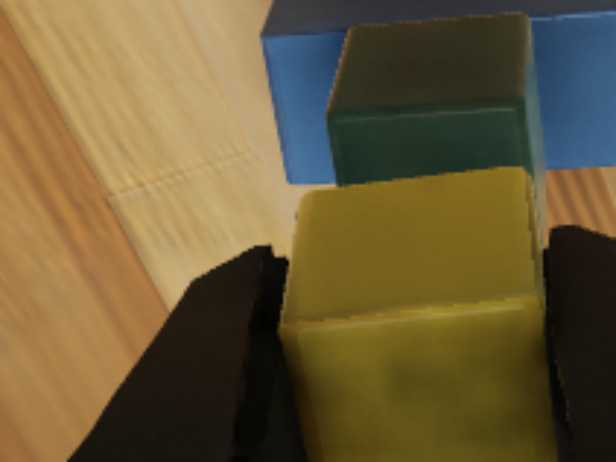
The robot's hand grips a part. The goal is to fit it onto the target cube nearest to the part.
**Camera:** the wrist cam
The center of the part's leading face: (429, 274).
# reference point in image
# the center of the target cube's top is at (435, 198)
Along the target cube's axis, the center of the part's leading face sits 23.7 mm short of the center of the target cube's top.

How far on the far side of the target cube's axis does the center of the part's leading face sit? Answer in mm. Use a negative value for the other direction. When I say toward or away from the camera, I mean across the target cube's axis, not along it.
-3.6
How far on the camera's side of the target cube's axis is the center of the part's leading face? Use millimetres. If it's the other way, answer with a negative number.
3.6
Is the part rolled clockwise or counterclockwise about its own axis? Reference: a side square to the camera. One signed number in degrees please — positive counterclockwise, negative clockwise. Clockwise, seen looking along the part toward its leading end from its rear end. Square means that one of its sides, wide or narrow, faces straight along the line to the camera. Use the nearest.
9
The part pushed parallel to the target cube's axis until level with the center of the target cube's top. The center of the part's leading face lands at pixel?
(440, 178)
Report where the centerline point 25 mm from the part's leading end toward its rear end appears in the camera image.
(428, 398)
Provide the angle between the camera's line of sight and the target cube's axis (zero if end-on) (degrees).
33°
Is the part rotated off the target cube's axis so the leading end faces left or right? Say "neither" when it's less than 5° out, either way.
neither
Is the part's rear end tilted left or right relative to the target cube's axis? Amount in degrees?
right, 4°
